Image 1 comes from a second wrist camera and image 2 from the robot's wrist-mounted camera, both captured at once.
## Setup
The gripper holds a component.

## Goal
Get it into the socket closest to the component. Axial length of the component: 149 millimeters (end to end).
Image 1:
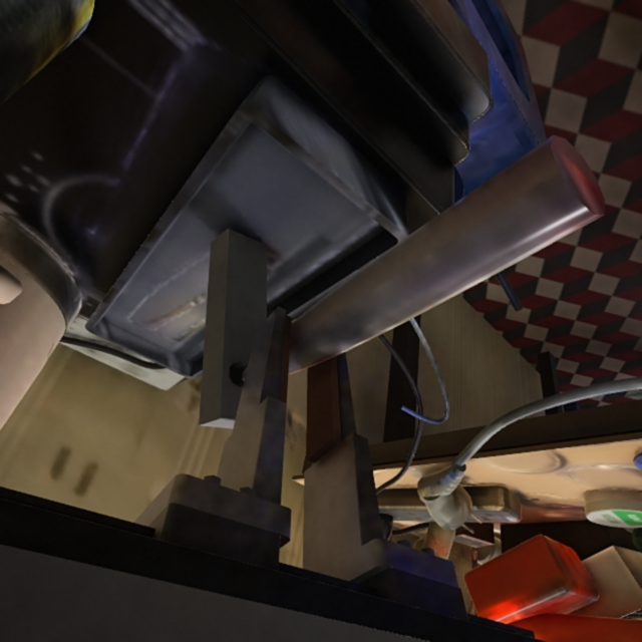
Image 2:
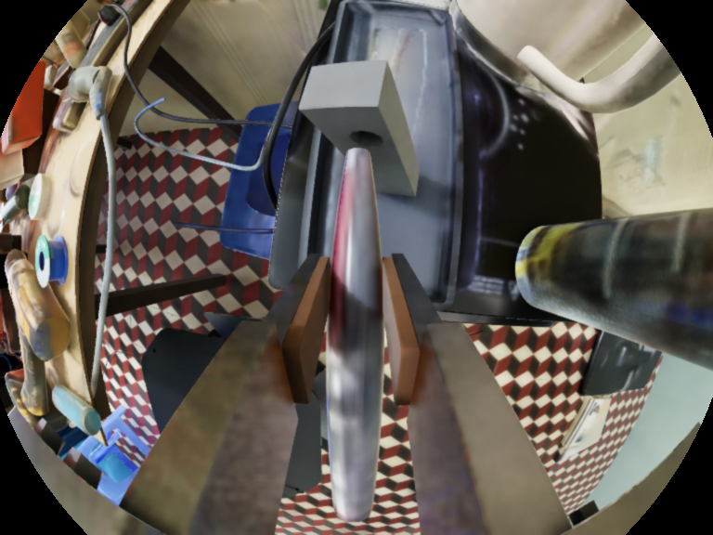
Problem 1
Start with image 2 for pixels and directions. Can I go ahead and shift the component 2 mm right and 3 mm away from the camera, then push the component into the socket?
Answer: No. Swing the component's back end 9° left and 3° away from the camera, pivoting on its leading end. Then make that move, and slide it straight in.
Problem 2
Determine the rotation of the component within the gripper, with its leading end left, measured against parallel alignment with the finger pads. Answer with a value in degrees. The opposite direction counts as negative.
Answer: -1
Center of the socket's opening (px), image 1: (240, 373)
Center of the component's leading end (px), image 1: (249, 377)
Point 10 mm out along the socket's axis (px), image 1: (252, 368)
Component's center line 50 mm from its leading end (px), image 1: (309, 340)
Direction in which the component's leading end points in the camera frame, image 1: [-0.55, 0.36, 0.75]
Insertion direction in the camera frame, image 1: [-0.69, 0.32, 0.65]
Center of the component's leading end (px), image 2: (358, 152)
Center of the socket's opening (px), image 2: (366, 138)
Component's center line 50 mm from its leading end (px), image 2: (356, 305)
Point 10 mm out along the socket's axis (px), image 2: (361, 164)
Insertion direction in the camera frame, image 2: [0.18, -0.98, -0.06]
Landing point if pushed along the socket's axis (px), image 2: (361, 134)
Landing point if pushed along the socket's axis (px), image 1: (241, 380)
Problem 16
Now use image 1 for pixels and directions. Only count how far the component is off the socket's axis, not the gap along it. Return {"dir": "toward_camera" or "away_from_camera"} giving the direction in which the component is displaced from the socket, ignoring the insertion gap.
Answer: {"dir": "toward_camera"}
